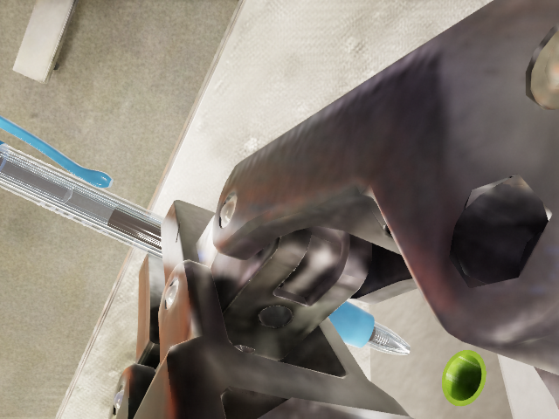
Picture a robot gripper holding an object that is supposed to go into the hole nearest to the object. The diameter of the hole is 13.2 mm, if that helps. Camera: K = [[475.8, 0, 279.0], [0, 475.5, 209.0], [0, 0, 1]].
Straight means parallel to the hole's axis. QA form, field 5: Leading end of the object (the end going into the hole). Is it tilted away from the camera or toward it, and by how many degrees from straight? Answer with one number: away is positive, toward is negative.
-9°

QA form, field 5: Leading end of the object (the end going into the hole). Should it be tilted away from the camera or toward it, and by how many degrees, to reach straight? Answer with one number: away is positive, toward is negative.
9°

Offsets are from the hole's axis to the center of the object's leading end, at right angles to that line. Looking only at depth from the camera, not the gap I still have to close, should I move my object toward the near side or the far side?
Toward the far side.

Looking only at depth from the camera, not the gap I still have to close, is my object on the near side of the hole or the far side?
It's on the near side.

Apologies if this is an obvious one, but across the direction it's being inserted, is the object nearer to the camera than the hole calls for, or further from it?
nearer
